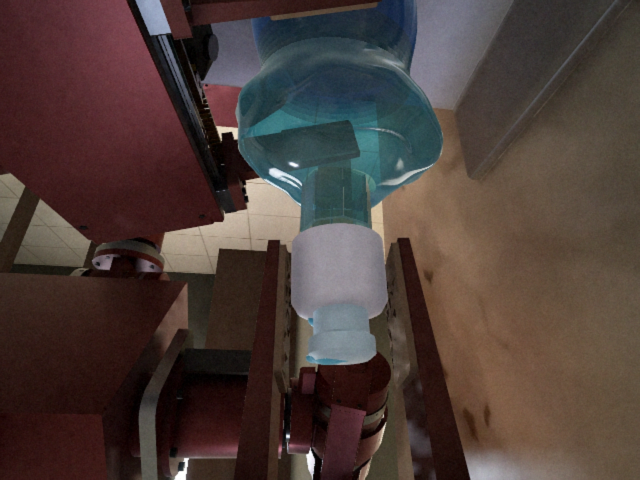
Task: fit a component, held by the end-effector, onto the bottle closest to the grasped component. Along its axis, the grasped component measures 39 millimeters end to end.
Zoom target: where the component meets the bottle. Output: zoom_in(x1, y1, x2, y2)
zoom_in(230, 140, 510, 420)
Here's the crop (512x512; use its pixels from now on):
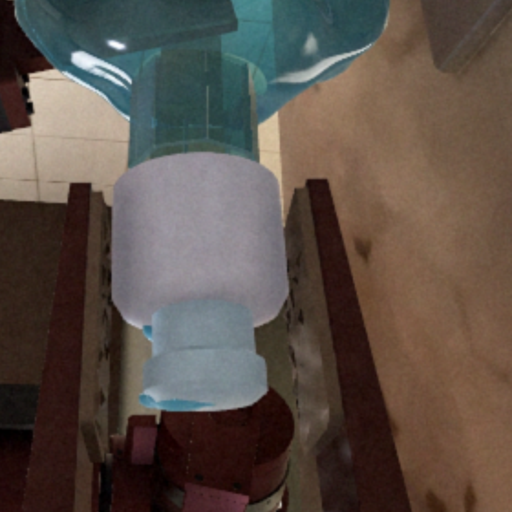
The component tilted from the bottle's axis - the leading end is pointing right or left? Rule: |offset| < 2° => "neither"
neither
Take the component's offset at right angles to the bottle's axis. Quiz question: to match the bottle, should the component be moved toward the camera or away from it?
Away from it
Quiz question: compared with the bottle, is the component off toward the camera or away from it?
Toward it
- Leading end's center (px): (195, 193)
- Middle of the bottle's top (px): (195, 172)
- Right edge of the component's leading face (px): (279, 191)
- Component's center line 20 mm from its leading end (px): (199, 297)
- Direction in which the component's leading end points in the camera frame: [-0.02, -0.89, 0.46]
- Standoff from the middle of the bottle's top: 5.4 mm
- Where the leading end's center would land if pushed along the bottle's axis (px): (195, 168)
